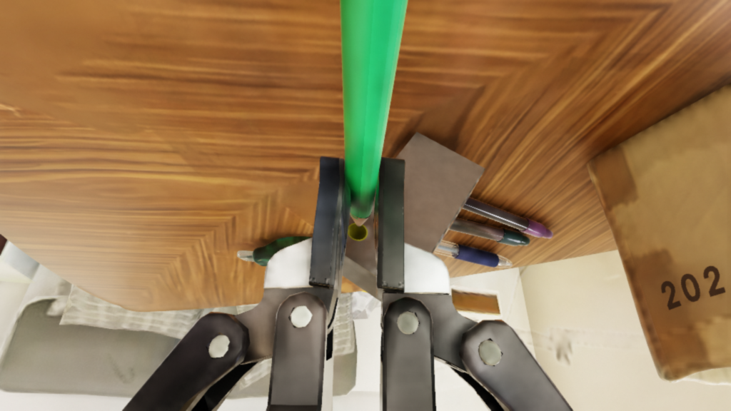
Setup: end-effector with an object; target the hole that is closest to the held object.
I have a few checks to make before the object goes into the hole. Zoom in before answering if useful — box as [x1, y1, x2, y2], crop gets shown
[300, 170, 400, 270]
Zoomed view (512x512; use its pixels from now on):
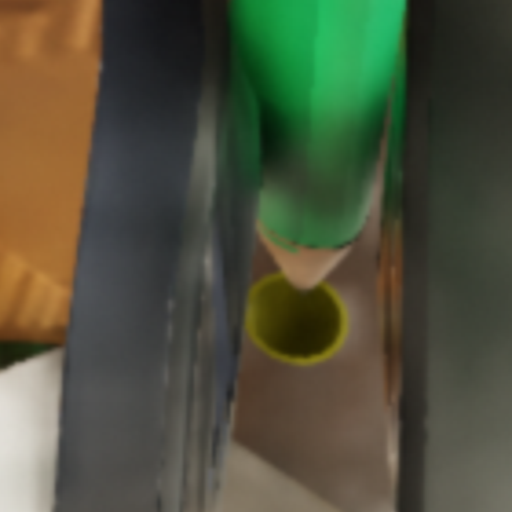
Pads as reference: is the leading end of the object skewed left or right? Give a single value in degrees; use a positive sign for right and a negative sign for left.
-3
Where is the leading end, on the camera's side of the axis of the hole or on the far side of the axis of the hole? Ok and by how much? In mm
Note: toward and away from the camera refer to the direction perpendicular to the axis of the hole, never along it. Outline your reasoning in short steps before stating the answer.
Leading end at (302, 293), hole at (295, 317)
Gap along the axis ≈ 2.1 mm
Pushed straight in, it lands at (300, 305)
Its miss has a component of 12.3 px away from the camera
Scale that way ≈ 11.21 px/mm
Offset = 12.3 / 11.21 = 1.1 mm
Answer: 1.1 mm to the far side
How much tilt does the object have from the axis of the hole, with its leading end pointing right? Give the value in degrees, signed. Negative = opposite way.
1
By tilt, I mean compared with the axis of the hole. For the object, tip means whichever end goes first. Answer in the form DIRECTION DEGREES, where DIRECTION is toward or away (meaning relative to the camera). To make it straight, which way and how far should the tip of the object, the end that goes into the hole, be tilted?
toward 11
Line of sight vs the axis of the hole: 26 degrees
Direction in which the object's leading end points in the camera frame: [-0.04, 0.34, 0.94]
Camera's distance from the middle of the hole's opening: 15.4 cm
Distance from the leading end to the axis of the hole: 1.1 mm
